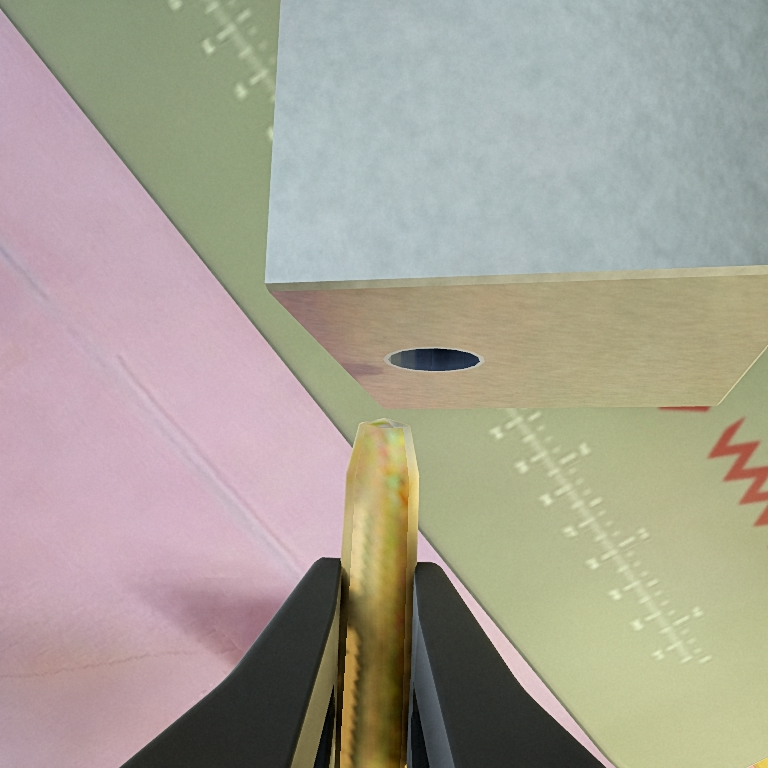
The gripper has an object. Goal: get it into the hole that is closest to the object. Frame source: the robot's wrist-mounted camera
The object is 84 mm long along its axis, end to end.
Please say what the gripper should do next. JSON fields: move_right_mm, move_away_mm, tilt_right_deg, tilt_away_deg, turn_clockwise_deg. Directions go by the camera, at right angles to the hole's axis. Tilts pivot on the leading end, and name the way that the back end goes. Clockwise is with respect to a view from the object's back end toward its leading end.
{"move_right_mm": 5.5, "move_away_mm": -4.7, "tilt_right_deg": 1, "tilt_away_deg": -17, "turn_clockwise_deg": 0}
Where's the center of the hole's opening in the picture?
(433, 360)
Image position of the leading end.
(385, 417)
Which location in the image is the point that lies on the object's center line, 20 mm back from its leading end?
(377, 585)
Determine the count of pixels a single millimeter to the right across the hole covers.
8.9
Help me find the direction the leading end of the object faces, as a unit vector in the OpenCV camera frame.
[0.04, -1.00, -0.08]
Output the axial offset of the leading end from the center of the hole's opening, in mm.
6 mm
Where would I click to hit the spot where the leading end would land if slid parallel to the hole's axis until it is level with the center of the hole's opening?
(386, 368)
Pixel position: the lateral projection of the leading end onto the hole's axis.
(433, 411)
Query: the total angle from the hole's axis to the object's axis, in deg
17°
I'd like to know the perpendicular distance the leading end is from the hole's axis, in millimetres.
7 mm
